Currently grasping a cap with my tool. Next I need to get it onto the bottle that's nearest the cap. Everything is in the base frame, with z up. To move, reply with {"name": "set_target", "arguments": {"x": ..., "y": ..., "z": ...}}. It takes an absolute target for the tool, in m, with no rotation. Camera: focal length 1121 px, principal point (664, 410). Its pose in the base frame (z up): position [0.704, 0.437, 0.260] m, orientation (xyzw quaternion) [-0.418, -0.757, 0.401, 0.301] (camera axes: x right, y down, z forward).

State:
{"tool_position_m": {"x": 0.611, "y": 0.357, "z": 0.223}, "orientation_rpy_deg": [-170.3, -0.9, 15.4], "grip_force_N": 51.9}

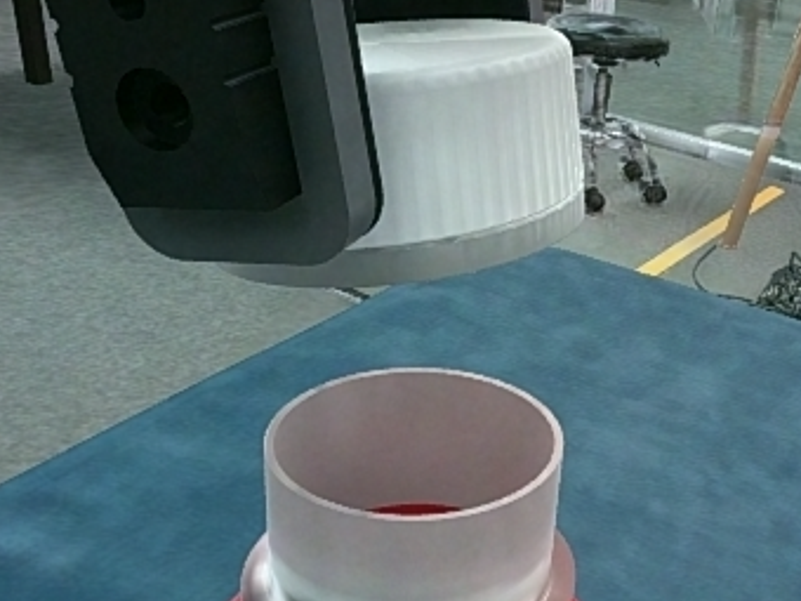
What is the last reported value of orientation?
[-170.3, -0.9, 15.4]

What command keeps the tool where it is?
{"name": "set_target", "arguments": {"x": 0.611, "y": 0.357, "z": 0.223}}
